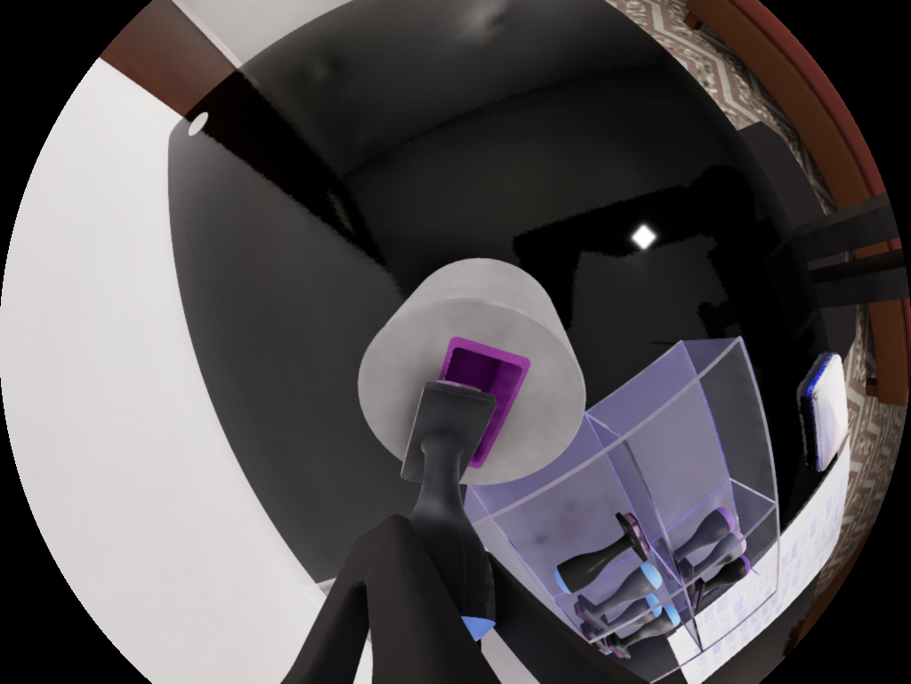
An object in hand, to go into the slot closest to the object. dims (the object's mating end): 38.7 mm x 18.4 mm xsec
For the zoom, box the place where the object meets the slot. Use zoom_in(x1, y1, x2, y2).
zoom_in(260, 320, 570, 630)
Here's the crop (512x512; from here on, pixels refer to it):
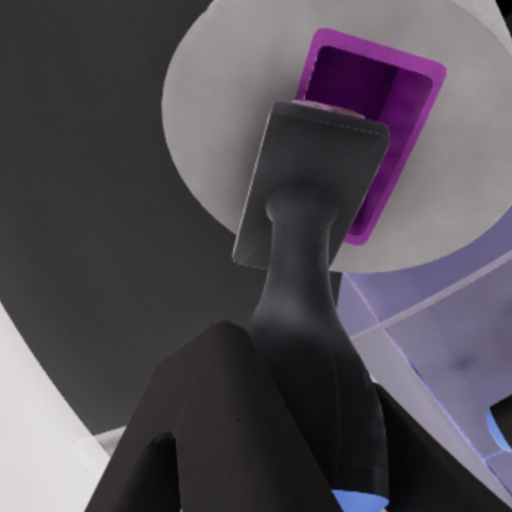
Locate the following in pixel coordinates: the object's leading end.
[304, 175]
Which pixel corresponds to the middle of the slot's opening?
[343, 153]
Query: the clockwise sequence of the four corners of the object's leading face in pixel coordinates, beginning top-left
[291, 94], [366, 110], [314, 237], [253, 225]
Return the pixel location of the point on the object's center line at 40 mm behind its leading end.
[292, 385]
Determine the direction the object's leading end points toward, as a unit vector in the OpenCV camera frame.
[0.01, -0.49, 0.87]
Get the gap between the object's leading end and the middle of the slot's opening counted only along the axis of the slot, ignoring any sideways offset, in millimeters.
2.5 mm
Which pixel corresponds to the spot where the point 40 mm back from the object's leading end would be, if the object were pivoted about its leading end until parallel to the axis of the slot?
[251, 374]
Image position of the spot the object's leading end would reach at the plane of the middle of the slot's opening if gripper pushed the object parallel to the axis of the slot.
[306, 166]
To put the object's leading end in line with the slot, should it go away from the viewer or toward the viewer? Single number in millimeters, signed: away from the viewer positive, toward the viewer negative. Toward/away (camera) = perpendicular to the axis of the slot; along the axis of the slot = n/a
-4.7
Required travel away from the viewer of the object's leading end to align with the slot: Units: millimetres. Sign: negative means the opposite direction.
-4.7
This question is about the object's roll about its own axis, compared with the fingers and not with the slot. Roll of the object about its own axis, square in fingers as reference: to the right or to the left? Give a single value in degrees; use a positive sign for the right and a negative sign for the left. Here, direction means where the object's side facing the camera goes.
-30
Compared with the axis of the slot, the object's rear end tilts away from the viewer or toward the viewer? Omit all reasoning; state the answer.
Away
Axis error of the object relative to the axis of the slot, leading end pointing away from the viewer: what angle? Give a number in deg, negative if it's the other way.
-2
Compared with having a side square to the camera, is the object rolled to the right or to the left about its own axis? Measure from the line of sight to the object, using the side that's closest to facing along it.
Right
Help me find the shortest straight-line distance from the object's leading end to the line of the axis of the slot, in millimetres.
7.7 mm
